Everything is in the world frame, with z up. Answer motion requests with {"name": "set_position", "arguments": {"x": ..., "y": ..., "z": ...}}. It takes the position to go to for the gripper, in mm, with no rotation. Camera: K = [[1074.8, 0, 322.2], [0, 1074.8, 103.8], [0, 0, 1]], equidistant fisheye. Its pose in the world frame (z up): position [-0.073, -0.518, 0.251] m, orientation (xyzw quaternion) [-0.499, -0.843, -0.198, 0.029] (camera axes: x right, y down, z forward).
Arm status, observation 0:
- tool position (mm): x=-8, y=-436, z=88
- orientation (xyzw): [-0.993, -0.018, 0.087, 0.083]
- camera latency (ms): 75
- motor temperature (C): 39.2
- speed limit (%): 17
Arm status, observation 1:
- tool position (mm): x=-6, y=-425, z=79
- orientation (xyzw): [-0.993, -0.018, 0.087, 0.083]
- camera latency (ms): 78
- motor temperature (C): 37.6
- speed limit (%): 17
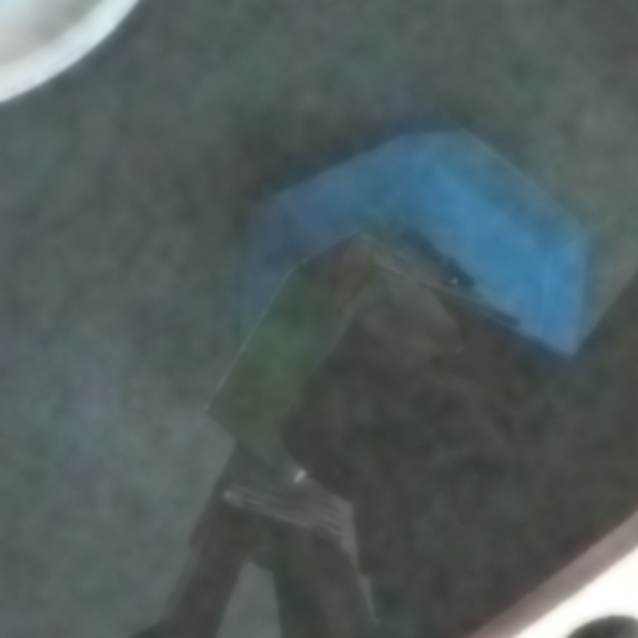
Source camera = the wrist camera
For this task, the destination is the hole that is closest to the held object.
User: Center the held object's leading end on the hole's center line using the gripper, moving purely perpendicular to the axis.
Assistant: {"name": "set_position", "arguments": {"x": -3, "y": -426, "z": 78}}
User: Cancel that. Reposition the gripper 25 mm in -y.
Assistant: {"name": "set_position", "arguments": {"x": -6, "y": -450, "z": 79}}
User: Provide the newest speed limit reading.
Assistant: 17%
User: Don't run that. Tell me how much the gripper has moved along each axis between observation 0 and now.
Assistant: x=2, y=11, z=-9
